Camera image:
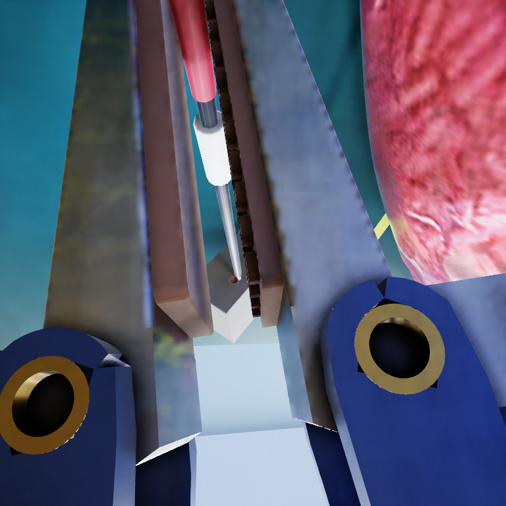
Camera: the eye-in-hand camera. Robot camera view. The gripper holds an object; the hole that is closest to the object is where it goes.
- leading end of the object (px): [239, 278]
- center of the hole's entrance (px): [234, 280]
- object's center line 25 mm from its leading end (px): [236, 266]
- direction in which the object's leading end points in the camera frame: [0.01, 0.31, 0.95]
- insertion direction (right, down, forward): [0.07, 0.61, 0.79]
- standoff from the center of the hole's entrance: 1 mm
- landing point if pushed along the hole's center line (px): [239, 279]
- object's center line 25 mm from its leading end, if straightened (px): [234, 252]

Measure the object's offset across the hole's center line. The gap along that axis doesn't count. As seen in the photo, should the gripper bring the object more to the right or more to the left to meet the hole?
It should bring it more to the left.

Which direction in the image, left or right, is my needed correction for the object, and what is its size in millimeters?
Left, 3 mm

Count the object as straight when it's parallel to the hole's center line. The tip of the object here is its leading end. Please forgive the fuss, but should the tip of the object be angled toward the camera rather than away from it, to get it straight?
Yes
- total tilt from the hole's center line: 20°
